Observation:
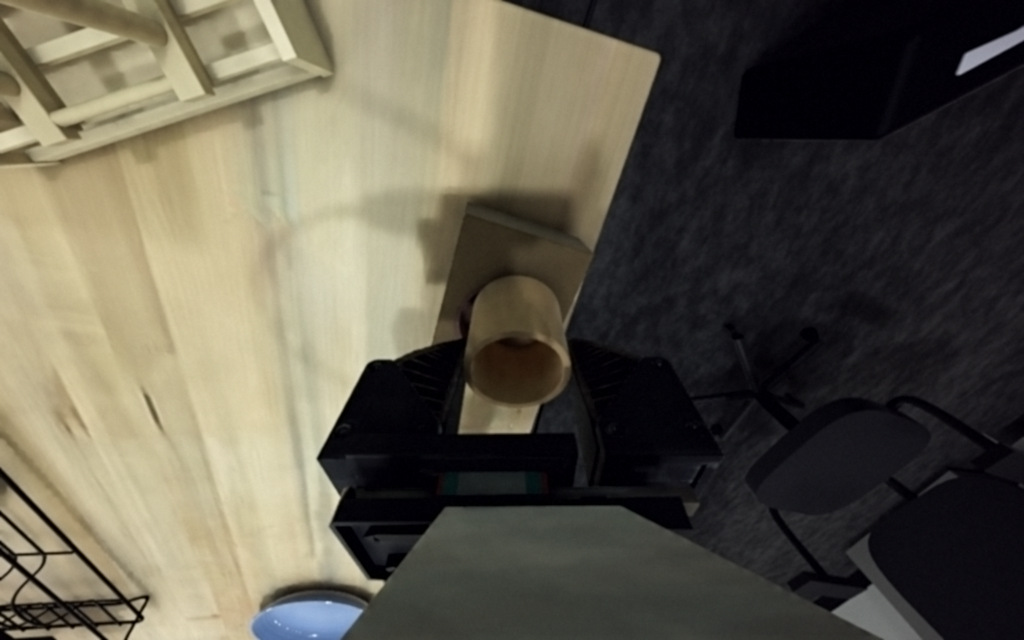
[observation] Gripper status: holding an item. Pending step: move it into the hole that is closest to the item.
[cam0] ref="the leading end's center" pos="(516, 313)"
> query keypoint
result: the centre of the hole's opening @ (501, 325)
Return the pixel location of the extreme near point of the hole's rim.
(495, 287)

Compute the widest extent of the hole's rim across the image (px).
84

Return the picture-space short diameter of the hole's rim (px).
72

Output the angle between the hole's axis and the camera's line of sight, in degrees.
30

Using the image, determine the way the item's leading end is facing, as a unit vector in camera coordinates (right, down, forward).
[0.00, -0.59, 0.81]

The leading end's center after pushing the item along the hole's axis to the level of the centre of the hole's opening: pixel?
(515, 309)

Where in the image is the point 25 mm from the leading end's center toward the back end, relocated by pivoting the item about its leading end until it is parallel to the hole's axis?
(520, 332)

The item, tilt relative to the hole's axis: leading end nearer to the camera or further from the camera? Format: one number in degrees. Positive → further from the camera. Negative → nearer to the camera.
-6

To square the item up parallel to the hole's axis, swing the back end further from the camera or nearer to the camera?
Nearer

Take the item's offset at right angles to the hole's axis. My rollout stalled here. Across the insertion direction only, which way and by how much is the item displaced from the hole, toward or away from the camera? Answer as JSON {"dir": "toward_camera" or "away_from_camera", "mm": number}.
{"dir": "toward_camera", "mm": 10}

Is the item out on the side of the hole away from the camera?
No

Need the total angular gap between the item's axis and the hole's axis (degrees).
8
